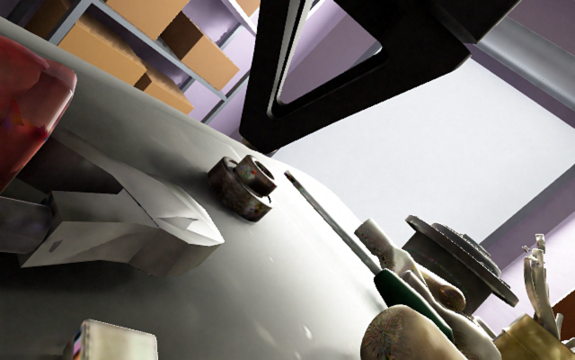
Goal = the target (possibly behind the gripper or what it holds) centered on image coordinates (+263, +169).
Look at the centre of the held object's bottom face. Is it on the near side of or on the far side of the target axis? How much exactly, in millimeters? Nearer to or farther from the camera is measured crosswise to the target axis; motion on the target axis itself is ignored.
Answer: Hard to tell from this view: somewhere between 4.0 mm to the near side and 7.0 mm to the far side. A closer look or another angle would help.

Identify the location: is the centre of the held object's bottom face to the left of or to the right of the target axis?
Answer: Left

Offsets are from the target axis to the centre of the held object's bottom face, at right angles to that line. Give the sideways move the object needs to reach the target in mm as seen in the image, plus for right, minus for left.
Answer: +8.8 mm

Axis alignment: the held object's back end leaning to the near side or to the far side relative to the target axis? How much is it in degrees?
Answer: 17 degrees to the near side
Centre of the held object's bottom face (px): (258, 145)
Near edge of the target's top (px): (261, 172)
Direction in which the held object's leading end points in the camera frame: [-0.31, 0.84, 0.43]
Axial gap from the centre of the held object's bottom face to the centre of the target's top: 5.2 mm
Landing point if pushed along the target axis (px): (250, 153)
